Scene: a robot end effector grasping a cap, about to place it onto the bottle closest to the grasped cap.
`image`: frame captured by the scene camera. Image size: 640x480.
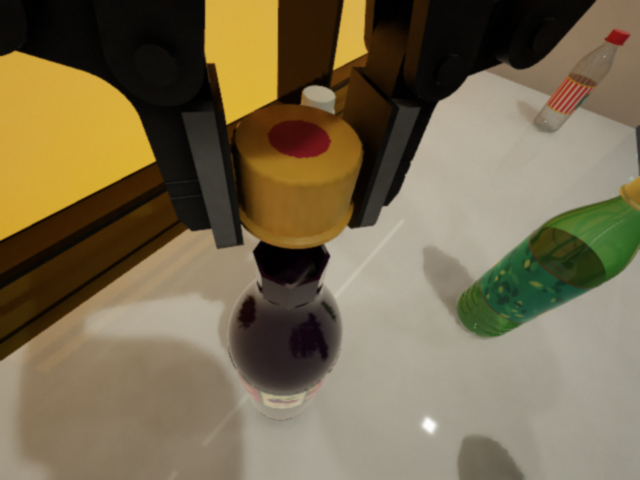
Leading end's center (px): [294, 200]
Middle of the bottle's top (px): [292, 253]
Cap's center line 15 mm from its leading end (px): [298, 156]
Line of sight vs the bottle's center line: 34 deg
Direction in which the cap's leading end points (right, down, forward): [-0.13, 0.59, 0.80]
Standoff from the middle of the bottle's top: 23.3 mm
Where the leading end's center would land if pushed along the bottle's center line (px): [290, 247]
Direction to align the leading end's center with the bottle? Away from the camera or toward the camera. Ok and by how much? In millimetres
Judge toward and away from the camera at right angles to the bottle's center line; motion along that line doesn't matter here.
Toward, 2.4 mm
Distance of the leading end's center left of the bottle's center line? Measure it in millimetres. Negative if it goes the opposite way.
0.6
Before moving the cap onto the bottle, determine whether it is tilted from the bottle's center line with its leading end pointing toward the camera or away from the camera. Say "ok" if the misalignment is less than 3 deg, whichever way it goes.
ok
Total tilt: 1 deg
